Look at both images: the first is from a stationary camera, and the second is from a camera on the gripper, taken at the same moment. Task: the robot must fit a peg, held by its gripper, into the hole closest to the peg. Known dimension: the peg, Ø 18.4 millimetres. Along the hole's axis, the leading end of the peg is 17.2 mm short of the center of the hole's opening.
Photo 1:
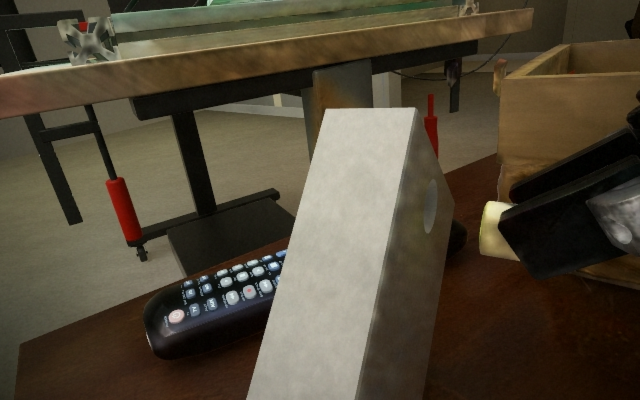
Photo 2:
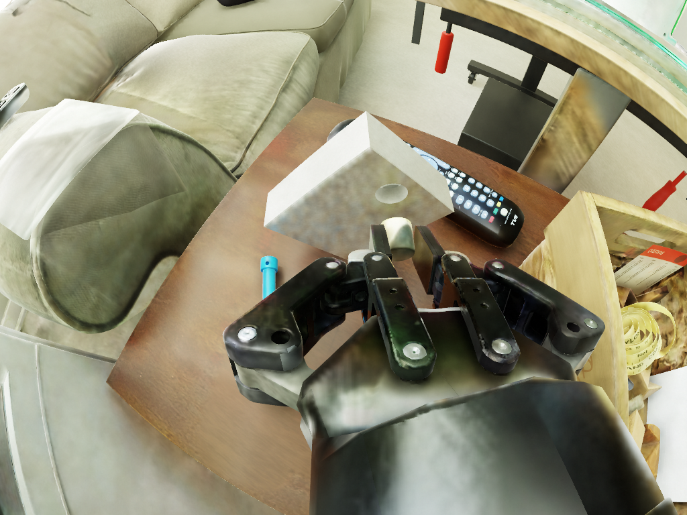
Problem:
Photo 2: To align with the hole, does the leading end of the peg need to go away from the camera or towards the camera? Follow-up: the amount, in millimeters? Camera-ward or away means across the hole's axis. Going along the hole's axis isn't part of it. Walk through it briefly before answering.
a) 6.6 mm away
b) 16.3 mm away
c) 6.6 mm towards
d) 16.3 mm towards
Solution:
Photo 2: leading end at (395, 224), hole at (391, 193)
Photo 1: leading end at (482, 227), hole at (430, 206)
Let g be the gap along the axis, d the offset away from photo 2's camera, and s the offset to the right in photo 2
s ≈ 0.0 mm
In photo 2 it looks 17.7 mm out along the axis: 0.8 g + 0.6 d = 17.7
In photo 1 it looks 5.3 mm across the axis (down is positive): 0.8 d - 0.61 s = 5.3
Solving: g = 17.2 mm, d = 6.6 mm
Final answer: c
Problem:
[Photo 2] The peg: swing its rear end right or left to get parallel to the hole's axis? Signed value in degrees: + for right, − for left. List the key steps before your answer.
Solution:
Leading end at (395, 224)
10 mm back along its center line: (397, 239)
If it were straight, that would be at (397, 239)
The difference has a component of 0.0 px left
At about 1.78 px/mm, that's 0.0 / 1.78 = 0.0 mm
Its rear end leans asin(0.0 / 10) = 0° that way
Final answer: 0
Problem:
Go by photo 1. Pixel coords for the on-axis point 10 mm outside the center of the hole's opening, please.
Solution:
(460, 209)
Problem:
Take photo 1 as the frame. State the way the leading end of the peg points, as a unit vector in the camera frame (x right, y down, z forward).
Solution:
[-0.88, -0.12, 0.47]
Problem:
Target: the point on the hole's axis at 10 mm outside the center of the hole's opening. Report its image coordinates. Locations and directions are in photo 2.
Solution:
(393, 207)
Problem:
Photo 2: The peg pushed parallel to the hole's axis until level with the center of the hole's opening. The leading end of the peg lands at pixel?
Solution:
(392, 200)
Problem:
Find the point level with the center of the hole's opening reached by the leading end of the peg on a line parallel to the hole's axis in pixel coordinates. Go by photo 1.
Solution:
(431, 221)
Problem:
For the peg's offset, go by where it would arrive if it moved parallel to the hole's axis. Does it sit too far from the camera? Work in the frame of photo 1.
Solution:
Yes.
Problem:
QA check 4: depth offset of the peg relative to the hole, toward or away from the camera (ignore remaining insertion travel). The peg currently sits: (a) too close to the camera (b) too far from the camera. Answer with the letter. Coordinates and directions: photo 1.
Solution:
b
